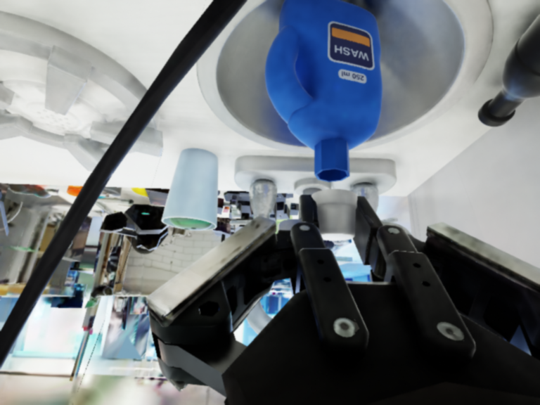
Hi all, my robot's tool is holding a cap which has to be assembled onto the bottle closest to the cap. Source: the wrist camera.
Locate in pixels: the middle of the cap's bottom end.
(333, 196)
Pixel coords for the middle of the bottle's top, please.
(332, 175)
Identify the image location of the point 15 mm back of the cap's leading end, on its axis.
(334, 222)
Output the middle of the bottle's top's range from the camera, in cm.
17.6 cm
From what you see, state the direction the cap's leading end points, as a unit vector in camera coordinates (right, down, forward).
[0.05, -0.95, 0.31]
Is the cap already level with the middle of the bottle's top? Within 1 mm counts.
No
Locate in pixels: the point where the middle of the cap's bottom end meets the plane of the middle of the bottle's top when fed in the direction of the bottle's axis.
(333, 174)
